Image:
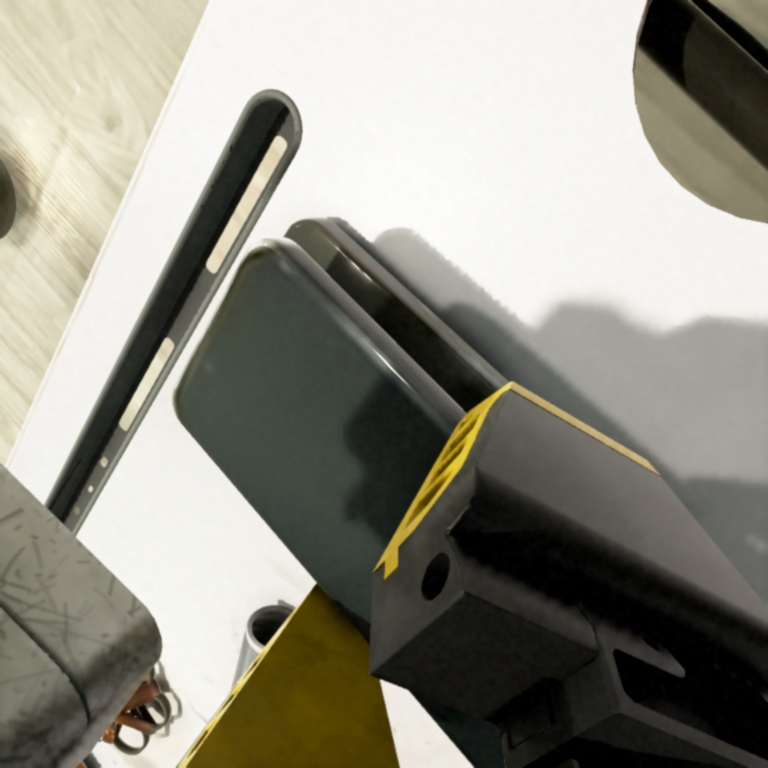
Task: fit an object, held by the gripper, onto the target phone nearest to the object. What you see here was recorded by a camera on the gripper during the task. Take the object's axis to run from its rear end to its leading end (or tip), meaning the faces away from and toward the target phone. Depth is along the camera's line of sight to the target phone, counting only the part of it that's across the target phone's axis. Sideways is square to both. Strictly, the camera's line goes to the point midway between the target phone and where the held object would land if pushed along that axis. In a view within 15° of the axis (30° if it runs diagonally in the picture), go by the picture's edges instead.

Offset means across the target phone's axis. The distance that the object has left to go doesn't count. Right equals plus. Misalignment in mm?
5.0 mm

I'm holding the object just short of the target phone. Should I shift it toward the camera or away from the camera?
I should shift it away from the camera.

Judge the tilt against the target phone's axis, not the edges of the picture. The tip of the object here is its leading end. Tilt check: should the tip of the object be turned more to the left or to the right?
left

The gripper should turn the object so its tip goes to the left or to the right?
So the tip goes to the left.

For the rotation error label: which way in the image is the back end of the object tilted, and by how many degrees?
Left, 6°
